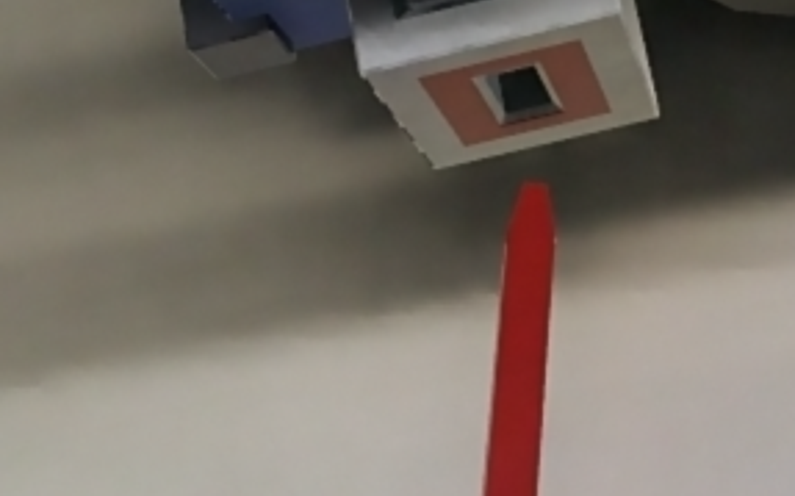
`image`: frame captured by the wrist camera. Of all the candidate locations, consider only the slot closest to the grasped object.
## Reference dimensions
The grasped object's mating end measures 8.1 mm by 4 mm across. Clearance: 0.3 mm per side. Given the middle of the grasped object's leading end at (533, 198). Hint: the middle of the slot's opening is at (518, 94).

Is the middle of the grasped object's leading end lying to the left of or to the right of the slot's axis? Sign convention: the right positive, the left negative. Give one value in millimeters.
-0.5
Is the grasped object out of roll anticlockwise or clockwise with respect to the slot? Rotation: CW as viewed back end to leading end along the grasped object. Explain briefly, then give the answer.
Across its leading end, its midline runs from (518, 197) to (547, 200)
Matched to the slot, that would run from (519, 198) to (547, 198)
So it's rolled about 14° clockwise
Answer: Clockwise
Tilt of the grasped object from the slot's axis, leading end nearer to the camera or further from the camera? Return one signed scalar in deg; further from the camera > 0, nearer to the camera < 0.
14
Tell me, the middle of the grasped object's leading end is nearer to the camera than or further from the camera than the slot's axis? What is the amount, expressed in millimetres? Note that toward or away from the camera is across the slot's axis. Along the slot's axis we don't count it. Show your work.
Leading end at (533, 198), slot at (518, 94)
Gap along the axis ≈ 10.5 mm
Pushed straight in, it lands at (510, 82)
Its miss has a component of 13.6 px nearer to the camera
Scale that way ≈ 3.64 px/mm
Offset = 13.6 / 3.64 = 3.7 mm
Answer: 3.7 mm nearer
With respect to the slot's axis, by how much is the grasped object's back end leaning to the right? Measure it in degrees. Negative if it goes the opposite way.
-14
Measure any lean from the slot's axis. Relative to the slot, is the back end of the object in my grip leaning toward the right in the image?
No
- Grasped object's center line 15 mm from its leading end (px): (519, 360)
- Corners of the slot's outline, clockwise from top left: (477, 78), (535, 65), (556, 109), (503, 121)
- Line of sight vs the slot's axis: 72 deg
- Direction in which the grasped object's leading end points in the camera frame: [0.07, -0.88, 0.48]
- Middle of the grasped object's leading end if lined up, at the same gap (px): (541, 208)
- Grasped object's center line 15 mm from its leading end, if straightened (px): (566, 370)
